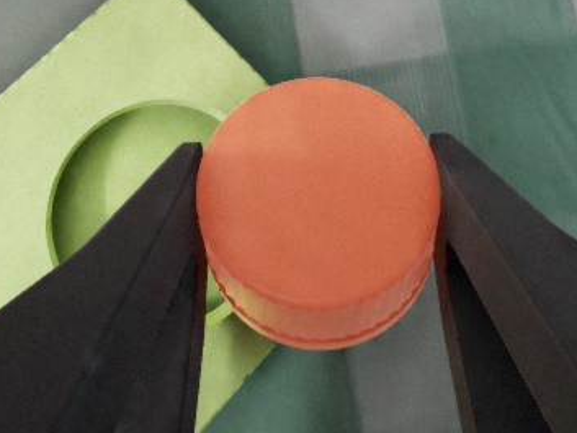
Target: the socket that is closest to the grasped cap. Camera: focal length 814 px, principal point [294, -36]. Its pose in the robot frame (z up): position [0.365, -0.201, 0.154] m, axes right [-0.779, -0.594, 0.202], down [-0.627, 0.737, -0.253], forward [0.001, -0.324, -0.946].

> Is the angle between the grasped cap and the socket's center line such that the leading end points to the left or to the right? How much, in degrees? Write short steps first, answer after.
Leading end at [319, 228]
10 mm back along its center line: [318, 200]
If it were straight, that would be at [336, 232]
The difference has a component of 15.9 px to the left
At about 7.21 px/mm, that's 15.9 / 7.21 = 2.2 mm
Its tail end leans asin(2.2 / 10) = 13° that way, so its leading end points to the right
Final answer: Right, 13°
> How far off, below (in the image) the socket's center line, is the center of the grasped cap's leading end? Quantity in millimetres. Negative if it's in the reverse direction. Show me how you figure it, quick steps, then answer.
Leading end at [319, 228], socket at [165, 214]
Gap along the axis ≈ 8.8 mm
Pushed straight in, it lands at [305, 224]
Its miss has a component of 11.5 px toward the bottom of the picture
Scale that way ≈ 6.83 px/mm
Offset = 11.5 / 6.83 = 1.7 mm
Final answer: 1.7
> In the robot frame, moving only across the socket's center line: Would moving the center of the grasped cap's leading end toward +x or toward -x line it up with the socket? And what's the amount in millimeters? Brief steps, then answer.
Move to the right ≈ -21.7 mm, along [-0.80, -0.61, 0.00]
Move toward the bottom of the picture ≈ -1.7 mm, along [-0.61, 0.80, 0.00]
x: -21.7 × -0.8 + -1.7 × -0.61 = 18.4 mm
Final answer: +x, 18.4 mm
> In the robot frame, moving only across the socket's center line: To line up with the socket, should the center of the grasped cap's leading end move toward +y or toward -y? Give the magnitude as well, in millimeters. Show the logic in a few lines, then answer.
Move to the right ≈ -21.7 mm, along [-0.80, -0.61, 0.00]
Move toward the bottom of the picture ≈ -1.7 mm, along [-0.61, 0.80, 0.00]
y: -21.7 × -0.61 + -1.7 × 0.8 = 11.9 mm
Final answer: +y, 11.9 mm
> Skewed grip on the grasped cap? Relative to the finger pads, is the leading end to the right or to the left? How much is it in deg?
0°
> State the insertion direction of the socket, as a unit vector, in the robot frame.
[0.00, 0.00, -1.00]
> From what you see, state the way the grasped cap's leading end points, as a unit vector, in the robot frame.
[-0.42, 0.19, -0.89]
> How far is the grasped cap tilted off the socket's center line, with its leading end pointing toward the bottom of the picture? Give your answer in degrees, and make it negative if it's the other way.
24
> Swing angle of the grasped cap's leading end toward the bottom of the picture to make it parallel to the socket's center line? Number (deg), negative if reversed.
-24
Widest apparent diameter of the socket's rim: 244 px
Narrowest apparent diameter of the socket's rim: 229 px
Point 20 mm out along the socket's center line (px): [173, 220]
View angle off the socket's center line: 4°
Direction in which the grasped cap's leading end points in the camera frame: [0.04, 0.63, 0.78]
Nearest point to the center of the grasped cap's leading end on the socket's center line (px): [168, 217]
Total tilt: 28°
